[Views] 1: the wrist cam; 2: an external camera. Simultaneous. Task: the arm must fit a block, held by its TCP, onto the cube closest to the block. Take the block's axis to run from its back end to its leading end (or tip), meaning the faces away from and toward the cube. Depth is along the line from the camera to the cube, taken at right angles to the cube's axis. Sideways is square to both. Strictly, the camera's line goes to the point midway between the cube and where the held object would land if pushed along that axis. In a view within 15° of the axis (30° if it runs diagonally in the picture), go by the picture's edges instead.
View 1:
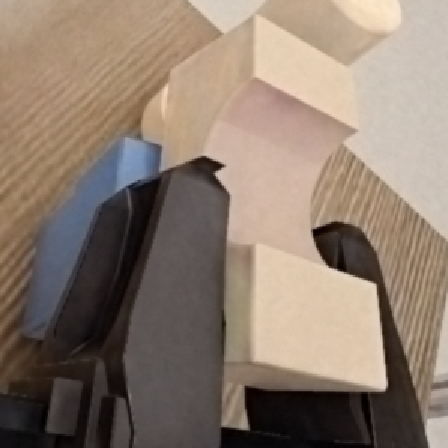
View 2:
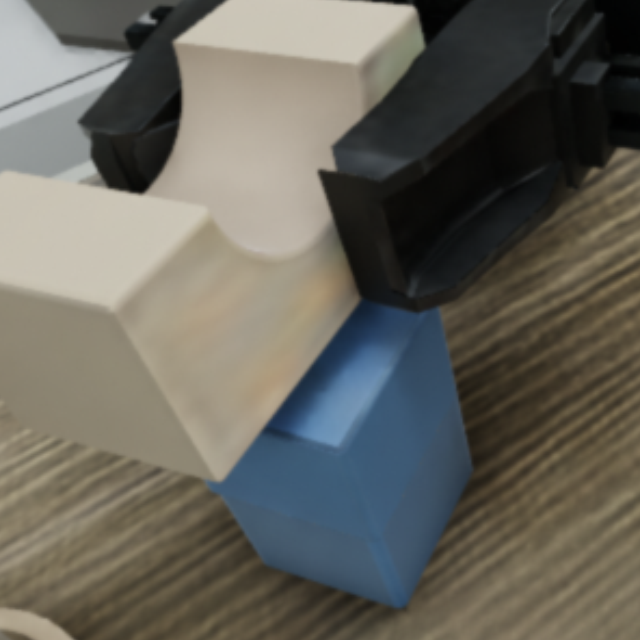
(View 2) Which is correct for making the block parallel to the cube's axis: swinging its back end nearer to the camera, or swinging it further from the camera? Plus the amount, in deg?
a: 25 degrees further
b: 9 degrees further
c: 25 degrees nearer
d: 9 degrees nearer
d
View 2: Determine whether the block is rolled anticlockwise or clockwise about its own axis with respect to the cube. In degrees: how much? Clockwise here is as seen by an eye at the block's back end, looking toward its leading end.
Clockwise, 1 degree
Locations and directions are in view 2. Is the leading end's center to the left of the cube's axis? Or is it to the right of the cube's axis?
Left
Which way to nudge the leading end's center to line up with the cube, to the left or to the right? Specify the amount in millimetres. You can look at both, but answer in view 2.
Right, 1.5 mm
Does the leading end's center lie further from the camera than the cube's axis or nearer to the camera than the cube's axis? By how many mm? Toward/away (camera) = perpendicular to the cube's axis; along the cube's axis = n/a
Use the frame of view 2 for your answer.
Further, 5.7 mm
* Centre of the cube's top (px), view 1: (177, 208)
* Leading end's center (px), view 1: (212, 216)
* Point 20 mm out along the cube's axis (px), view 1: (229, 171)
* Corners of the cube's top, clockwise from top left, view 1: (119, 130), (231, 164), (238, 291), (108, 264)
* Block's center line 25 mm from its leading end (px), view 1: (301, 184)
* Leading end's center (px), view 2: (265, 290)
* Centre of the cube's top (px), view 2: (299, 341)
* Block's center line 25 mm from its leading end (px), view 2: (198, 138)
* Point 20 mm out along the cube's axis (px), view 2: (259, 244)
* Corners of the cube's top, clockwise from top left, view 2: (261, 242), (440, 289), (343, 458), (143, 397)
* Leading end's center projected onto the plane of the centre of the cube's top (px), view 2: (277, 317)
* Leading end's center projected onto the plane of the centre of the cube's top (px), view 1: (197, 226)
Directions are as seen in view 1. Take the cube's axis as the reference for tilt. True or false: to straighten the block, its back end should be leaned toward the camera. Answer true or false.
true
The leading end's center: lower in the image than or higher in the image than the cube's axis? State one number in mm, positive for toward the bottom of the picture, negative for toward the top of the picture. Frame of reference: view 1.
+5.5
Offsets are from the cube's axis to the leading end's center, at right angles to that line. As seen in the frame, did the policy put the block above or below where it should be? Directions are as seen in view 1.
Below
